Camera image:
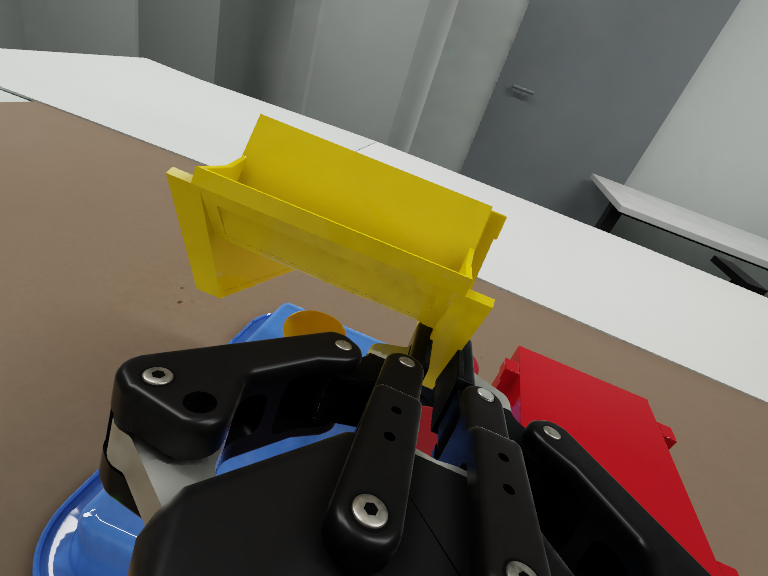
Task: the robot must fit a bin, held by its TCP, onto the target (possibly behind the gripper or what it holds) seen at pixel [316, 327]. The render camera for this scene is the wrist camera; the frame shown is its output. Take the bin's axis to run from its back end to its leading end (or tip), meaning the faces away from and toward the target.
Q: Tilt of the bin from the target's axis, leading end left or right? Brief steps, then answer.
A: Leading end at (347, 303)
50 mm back along its center line: (378, 224)
If it were straight, that would be at (371, 229)
The difference has a component of 6.4 px right
At about 1.83 px/mm, that's 6.4 / 1.83 = 3.5 mm
Its back end leans asin(3.5 / 50) = 4° that way, so its leading end points left
=> Left
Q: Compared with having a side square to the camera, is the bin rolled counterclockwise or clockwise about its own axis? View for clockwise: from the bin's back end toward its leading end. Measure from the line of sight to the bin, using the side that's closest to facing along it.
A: Clockwise
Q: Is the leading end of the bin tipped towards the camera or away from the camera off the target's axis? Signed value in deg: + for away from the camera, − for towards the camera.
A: -18
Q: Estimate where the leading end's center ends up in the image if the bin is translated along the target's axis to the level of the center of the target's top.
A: (338, 333)
